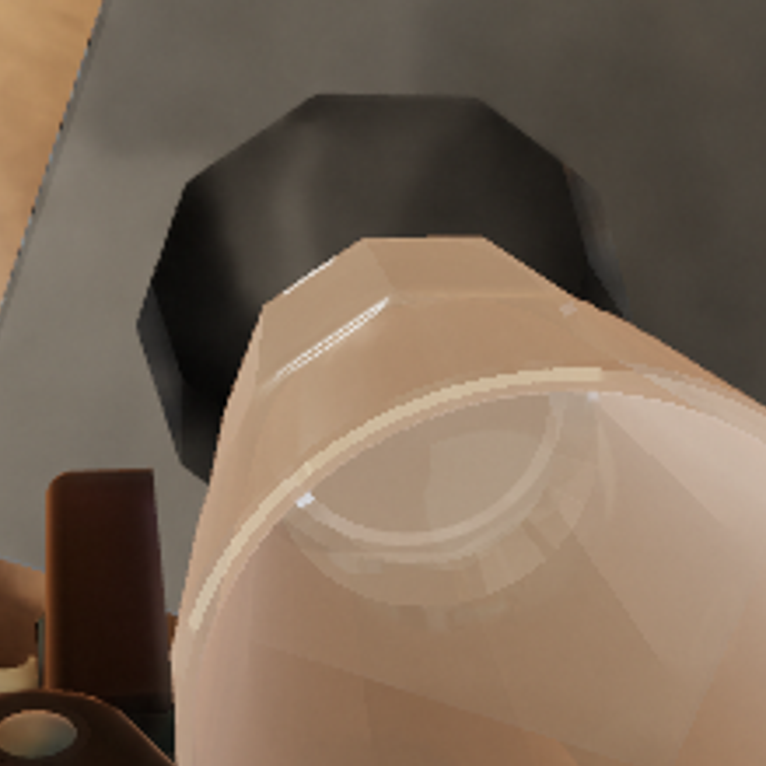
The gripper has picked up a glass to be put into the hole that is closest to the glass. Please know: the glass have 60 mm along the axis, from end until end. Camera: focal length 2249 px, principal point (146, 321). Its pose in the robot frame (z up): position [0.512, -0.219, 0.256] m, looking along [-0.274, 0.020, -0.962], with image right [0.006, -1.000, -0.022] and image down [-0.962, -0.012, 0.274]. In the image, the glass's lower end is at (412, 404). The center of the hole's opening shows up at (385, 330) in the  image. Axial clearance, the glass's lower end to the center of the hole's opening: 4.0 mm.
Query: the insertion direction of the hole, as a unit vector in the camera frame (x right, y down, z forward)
[0.02, -0.27, 0.96]
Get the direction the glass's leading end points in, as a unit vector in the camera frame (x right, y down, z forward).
[-0.05, -0.34, 0.94]
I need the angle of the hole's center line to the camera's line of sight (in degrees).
17°
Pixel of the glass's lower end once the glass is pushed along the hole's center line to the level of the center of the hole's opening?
(408, 391)
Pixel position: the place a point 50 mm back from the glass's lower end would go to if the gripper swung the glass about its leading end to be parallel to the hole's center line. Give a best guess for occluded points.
(473, 613)
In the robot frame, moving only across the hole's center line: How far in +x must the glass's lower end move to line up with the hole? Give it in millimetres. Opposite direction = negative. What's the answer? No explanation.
6.2
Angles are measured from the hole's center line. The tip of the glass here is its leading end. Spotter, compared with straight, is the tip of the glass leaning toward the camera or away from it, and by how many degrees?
Toward the camera, 5°
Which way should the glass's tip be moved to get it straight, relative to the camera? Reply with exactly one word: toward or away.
away
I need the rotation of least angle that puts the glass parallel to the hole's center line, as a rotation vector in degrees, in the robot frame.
[-4, 4, 0]
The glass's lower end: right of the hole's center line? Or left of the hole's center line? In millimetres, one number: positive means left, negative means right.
-0.4
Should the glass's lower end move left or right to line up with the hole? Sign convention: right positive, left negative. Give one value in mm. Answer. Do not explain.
-0.4
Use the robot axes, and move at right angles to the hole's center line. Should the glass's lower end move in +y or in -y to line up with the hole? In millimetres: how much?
+y, 2.4 mm
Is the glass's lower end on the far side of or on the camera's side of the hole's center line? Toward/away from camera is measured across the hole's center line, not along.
Far side
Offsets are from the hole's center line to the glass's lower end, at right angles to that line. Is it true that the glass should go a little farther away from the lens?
No
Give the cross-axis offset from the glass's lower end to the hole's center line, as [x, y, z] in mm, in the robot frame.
[6.2, 2.4, 0.0]
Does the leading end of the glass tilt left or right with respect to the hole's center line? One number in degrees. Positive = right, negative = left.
-3
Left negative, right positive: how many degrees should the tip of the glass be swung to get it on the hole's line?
3°
